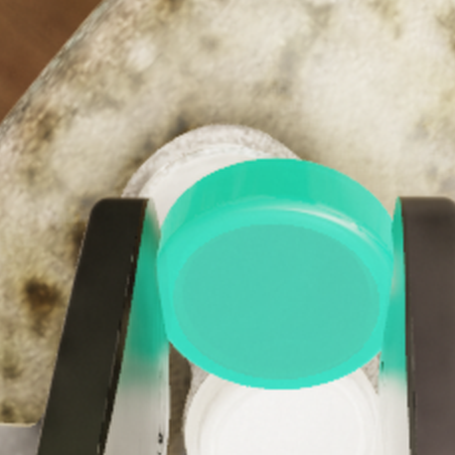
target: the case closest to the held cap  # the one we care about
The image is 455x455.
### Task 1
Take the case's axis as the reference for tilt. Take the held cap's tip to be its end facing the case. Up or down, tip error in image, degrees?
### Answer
Up 26°

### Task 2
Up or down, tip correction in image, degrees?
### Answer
Down 26°

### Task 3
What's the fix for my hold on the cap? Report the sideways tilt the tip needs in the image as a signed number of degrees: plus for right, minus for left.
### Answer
-11°

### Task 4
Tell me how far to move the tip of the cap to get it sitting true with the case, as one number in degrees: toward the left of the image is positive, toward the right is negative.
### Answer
11°

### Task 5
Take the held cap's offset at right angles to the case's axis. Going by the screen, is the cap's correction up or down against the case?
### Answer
The correction is up on the screen.
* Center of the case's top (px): (227, 244)
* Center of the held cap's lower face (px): (278, 263)
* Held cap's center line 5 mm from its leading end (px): (277, 289)
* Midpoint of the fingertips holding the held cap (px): (277, 249)
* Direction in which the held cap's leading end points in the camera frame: [0.06, -0.56, 0.83]

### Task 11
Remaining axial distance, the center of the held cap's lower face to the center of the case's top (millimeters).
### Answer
Can't tell exactly from nearly end-on: probably 1 to 12 mm. A side view would help.
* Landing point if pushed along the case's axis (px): (267, 248)
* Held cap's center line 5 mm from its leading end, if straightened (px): (285, 272)
